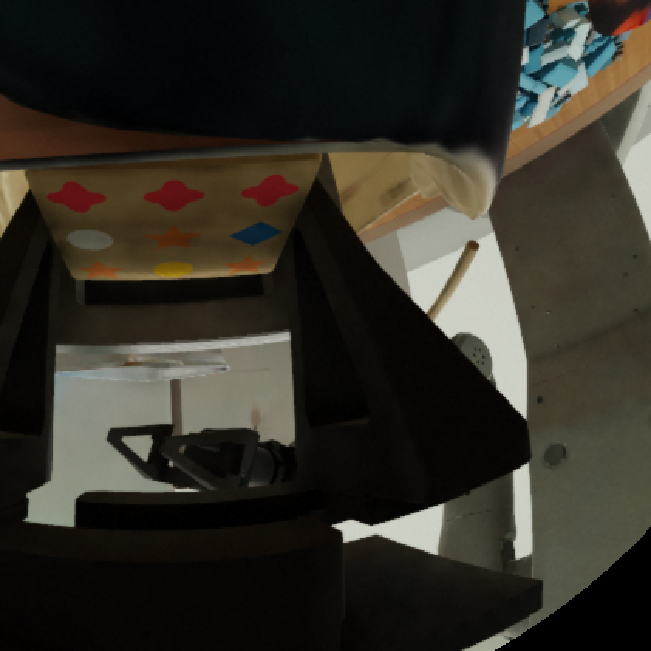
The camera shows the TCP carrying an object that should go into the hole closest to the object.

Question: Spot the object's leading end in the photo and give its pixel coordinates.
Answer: (169, 196)

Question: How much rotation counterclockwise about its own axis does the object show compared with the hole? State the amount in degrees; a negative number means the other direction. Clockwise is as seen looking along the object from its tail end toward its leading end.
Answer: -1

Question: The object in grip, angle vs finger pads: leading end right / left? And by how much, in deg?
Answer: 1° right

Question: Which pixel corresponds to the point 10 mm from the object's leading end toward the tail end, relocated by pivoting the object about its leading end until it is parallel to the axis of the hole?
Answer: (169, 182)

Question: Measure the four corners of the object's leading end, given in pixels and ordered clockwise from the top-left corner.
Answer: (86, 129), (246, 124), (272, 274), (72, 281)

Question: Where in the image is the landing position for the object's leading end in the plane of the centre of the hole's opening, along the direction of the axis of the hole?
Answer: (169, 203)

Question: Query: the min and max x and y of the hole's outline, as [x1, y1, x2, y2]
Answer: [75, 129, 274, 305]

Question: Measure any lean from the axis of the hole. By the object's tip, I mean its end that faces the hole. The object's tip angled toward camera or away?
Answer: toward

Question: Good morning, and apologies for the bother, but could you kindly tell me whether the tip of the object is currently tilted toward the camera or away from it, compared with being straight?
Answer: Toward

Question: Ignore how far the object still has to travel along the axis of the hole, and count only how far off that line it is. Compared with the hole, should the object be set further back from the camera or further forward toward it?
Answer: Further forward

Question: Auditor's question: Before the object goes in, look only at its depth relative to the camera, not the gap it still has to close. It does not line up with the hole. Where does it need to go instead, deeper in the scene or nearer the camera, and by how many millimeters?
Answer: Nearer the camera, 3.1 mm

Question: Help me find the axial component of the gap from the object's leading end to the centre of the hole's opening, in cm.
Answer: 0.53

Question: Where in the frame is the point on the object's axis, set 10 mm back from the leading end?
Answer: (169, 178)

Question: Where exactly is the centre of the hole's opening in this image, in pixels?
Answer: (170, 212)

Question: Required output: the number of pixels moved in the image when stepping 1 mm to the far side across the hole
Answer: 2.9

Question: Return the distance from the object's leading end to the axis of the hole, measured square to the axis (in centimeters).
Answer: 0.31
